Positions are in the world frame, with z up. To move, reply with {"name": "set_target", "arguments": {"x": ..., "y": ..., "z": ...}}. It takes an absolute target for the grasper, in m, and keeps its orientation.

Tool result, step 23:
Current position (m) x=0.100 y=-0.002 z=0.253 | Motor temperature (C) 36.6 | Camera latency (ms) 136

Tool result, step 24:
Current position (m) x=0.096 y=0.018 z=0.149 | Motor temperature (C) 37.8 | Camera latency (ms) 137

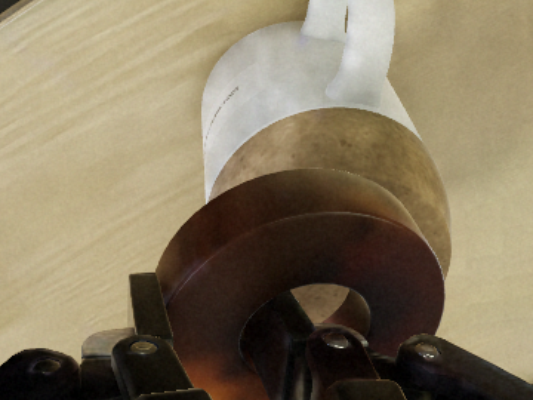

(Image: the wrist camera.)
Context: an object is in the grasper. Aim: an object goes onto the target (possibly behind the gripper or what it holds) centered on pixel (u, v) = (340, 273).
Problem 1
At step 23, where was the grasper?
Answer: x=0.100 y=-0.002 z=0.253
